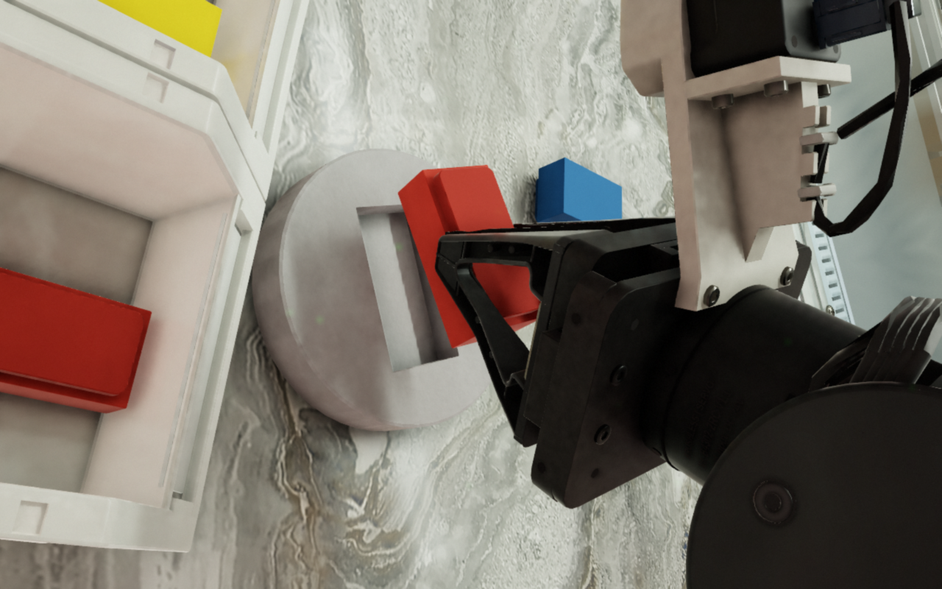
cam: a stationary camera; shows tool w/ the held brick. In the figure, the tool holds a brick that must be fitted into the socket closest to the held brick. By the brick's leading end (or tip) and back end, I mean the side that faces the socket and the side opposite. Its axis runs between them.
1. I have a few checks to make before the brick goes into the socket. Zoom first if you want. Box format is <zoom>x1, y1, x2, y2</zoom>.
<zoom>290, 160, 580, 450</zoom>
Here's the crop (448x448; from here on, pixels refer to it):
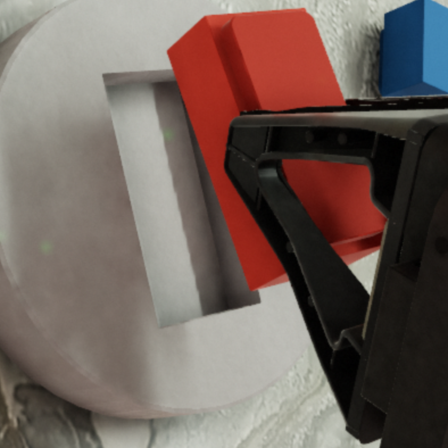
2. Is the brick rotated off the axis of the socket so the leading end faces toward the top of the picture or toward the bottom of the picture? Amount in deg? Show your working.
Leading end at (257, 159)
10 mm back along its center line: (279, 145)
If it were straight, that would be at (283, 150)
The difference has a component of 6.9 px toward the top of the picture
At about 4.05 px/mm, that's 6.9 / 4.05 = 1.7 mm
Its back end leans asin(1.7 / 10) = 10° that way, so its leading end points toward the bottom of the picture
Answer: 10° down
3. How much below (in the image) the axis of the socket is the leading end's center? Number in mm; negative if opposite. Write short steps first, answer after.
Leading end at (257, 159), socket at (184, 192)
Gap along the axis ≈ 30.6 mm
Pushed straight in, it lands at (185, 184)
Its miss has a component of 6.3 px toward the top of the picture
Scale that way ≈ 3.68 px/mm
Offset = 6.3 / 3.68 = 1.7 mm
Answer: -1.7
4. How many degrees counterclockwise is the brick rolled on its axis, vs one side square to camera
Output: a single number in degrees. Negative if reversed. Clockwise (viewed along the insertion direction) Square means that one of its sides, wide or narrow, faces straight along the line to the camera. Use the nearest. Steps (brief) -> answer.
Across its leading end, its midline runs from (216, 45) to (300, 278)
Square to the camera, that would run from (185, 54) to (329, 263)
So it's rolled about 19° clockwise
Answer: -19
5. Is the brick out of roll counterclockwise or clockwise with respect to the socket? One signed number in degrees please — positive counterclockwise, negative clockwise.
+1
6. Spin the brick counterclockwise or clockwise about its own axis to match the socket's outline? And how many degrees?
1° clockwise
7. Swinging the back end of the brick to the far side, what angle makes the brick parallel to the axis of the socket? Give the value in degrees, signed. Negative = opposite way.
+4
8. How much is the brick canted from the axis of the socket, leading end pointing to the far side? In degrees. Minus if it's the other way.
+4
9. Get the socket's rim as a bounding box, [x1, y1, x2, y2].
[101, 67, 261, 328]
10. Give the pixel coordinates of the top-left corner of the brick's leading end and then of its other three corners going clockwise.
(165, 50), (264, 40), (347, 266), (250, 291)
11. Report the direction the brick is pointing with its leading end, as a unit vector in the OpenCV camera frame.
[-0.55, 0.34, 0.77]
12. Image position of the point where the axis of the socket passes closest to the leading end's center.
(256, 167)
